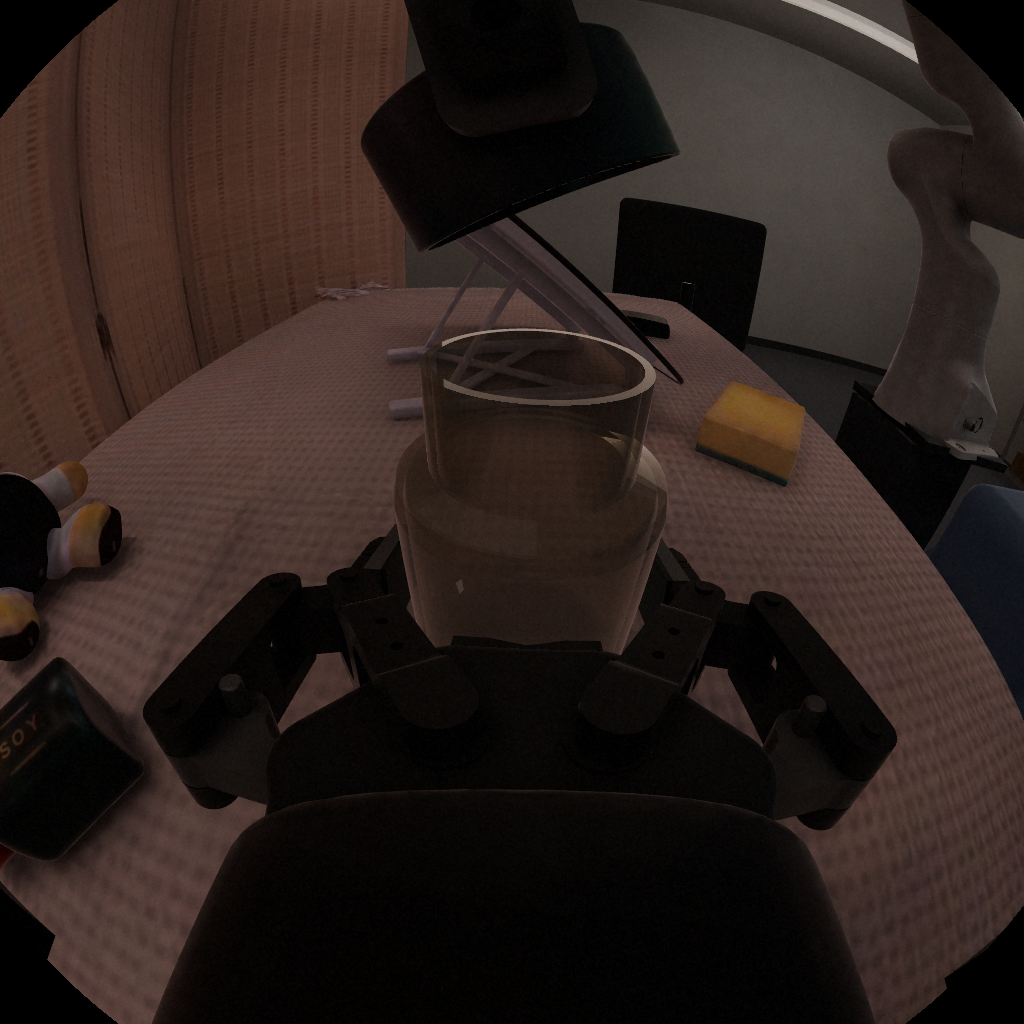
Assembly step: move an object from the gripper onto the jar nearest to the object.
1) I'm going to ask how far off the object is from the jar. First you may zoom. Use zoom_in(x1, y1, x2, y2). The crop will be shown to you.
zoom_in(370, 80, 790, 500)
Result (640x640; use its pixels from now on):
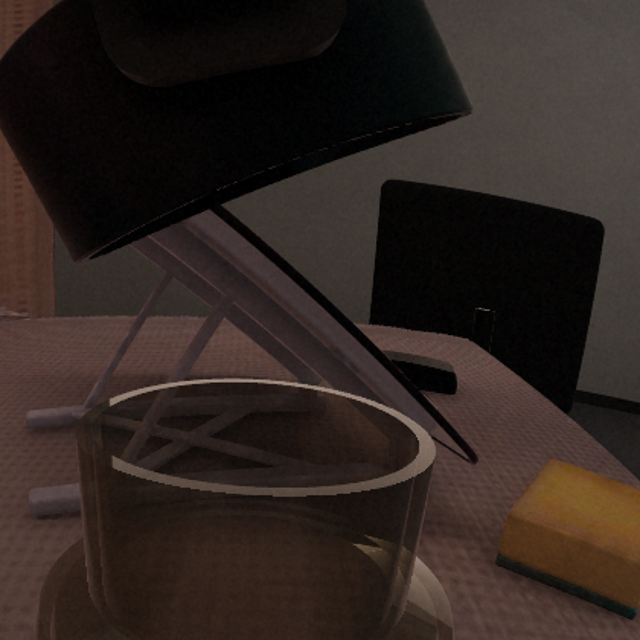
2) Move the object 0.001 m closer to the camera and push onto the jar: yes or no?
No. Tilt the object's back end 26° right, pivoting on its bottom. Then make that move, and guide it straight on.
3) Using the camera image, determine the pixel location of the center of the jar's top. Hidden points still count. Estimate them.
(256, 422)
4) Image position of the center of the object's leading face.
(270, 178)
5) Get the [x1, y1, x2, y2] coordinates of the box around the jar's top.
[76, 378, 437, 496]
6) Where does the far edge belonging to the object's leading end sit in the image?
(269, 184)
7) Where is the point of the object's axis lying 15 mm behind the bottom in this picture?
(226, 88)
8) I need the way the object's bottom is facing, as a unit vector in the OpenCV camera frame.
[0.42, 0.73, 0.54]
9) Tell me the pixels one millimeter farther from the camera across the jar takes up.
2.0
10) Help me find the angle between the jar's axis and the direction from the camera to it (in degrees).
72°
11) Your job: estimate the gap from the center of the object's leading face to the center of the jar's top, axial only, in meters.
0.038 m
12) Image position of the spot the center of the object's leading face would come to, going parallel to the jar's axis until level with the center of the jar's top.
(259, 421)
